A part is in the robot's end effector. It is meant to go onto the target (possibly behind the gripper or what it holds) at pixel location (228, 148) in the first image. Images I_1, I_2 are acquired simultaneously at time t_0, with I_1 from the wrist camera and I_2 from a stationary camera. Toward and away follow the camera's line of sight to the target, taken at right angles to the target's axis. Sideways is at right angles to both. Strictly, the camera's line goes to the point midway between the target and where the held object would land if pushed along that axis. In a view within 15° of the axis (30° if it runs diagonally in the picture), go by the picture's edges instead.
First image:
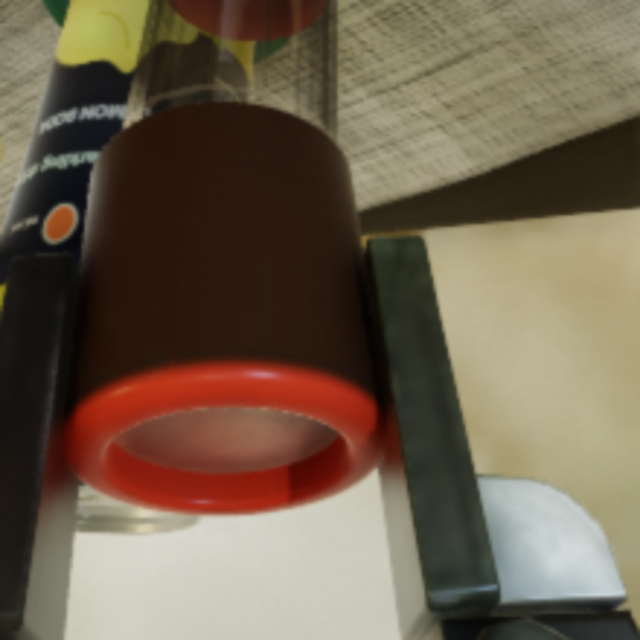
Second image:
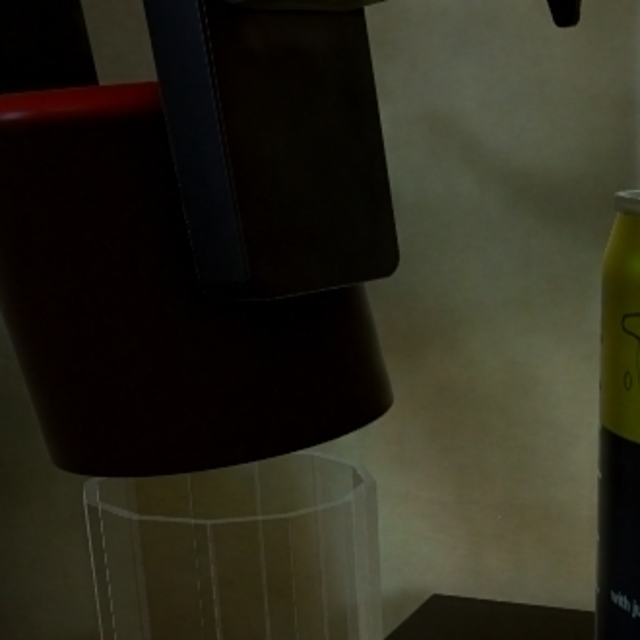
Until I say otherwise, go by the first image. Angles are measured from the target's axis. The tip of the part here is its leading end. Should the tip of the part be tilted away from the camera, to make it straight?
No

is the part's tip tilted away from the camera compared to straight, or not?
yes

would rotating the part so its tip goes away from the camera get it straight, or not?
no

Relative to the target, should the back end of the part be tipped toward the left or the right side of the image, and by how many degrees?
Toward the left side, 5 degrees

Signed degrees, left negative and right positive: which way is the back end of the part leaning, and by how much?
+5°
